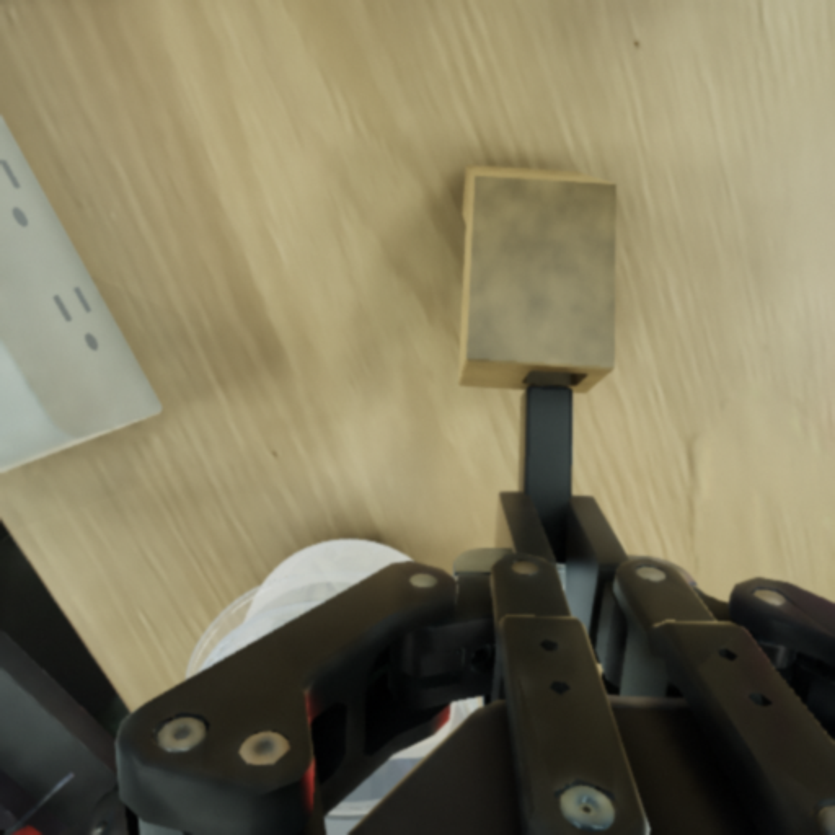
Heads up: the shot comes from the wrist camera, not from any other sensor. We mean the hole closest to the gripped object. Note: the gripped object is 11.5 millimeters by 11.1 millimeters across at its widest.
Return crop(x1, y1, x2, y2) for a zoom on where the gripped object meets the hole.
crop(410, 310, 670, 570)
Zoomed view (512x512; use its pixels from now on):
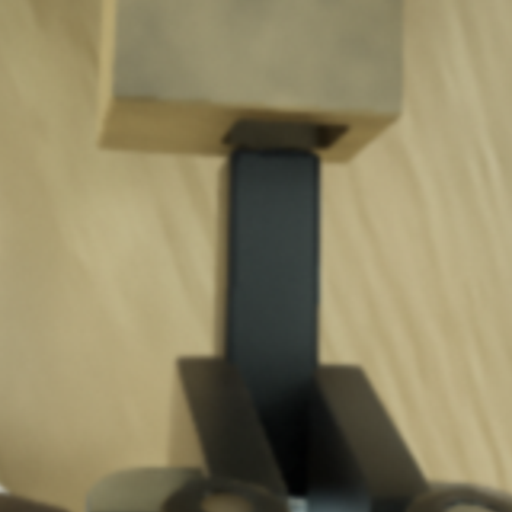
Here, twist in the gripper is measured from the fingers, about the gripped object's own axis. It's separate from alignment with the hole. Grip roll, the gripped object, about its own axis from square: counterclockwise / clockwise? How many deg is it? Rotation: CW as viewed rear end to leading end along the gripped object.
counterclockwise, 0.7°
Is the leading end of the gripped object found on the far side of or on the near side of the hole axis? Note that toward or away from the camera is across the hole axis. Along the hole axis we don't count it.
far side
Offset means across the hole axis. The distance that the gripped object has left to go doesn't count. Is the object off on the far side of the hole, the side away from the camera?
Yes
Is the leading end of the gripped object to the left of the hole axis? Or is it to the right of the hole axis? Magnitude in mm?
left, 2 mm
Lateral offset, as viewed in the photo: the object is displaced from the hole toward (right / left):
Left
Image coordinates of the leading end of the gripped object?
[268, 157]
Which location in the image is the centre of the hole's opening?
[283, 135]
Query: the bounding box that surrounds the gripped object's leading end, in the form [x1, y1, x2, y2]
[217, 145, 323, 168]
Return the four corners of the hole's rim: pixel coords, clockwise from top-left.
[236, 118], [353, 125], [327, 150], [218, 143]
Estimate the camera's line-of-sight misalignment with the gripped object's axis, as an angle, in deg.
77.3°
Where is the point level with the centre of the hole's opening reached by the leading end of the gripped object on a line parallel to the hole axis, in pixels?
[269, 148]
